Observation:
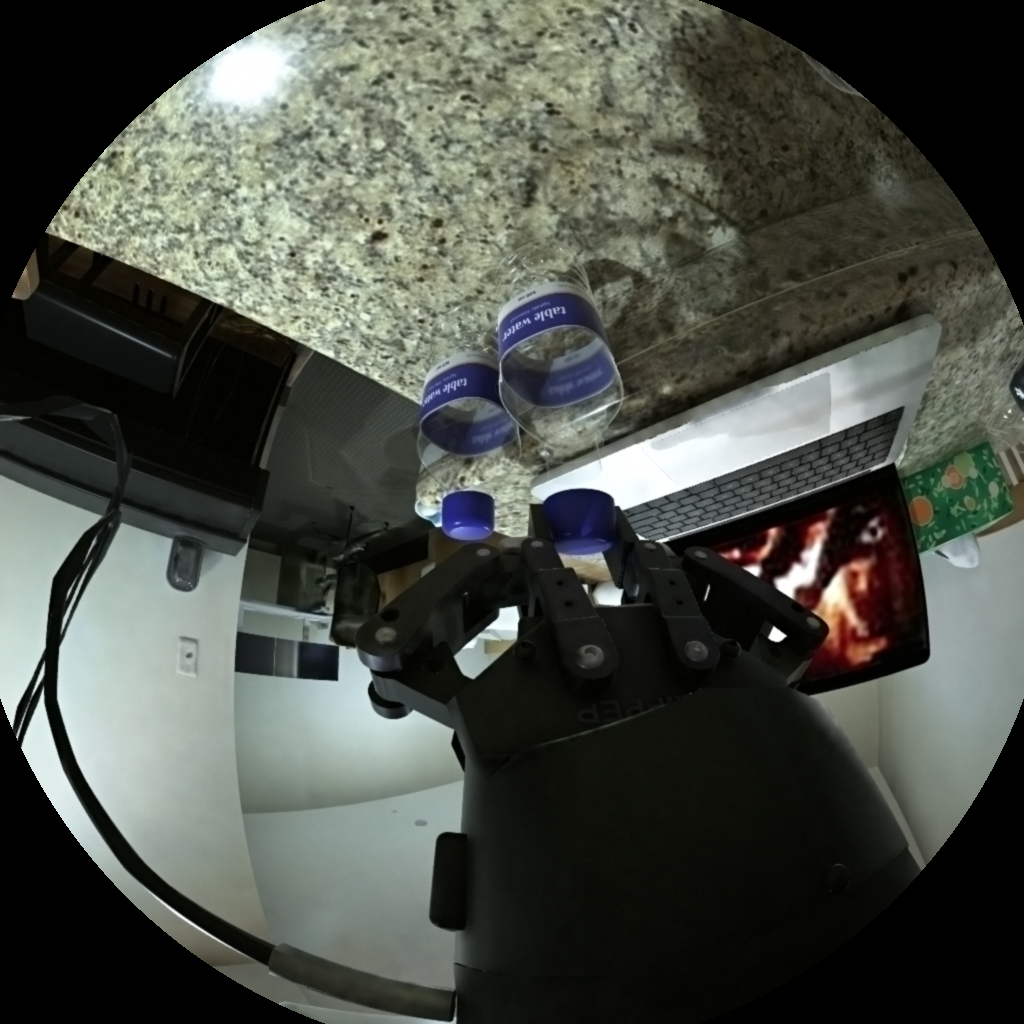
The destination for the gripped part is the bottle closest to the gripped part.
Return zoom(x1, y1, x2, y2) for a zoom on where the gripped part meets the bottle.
zoom(510, 430, 670, 590)
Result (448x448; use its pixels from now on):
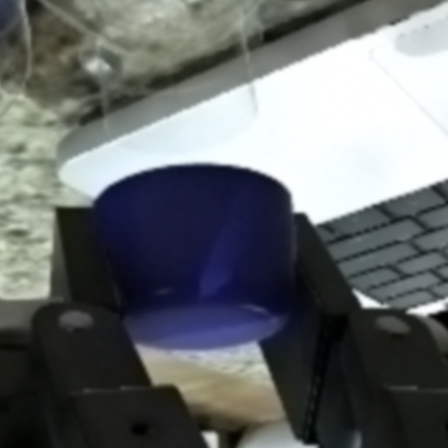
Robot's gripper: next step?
Tilt the gripped part's back end 4 deg to the right, pivoting on its leading end. Shift the gripped part 2.1 mm further from the camera. Then guide it straight on.
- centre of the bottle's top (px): (181, 119)
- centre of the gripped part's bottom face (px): (192, 206)
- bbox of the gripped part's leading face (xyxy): [93, 161, 292, 243]
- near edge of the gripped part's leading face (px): (187, 162)
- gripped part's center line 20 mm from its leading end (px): (197, 329)
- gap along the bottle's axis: 16.4 mm
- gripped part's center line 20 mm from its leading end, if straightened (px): (207, 328)
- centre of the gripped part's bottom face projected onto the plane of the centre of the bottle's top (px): (180, 113)
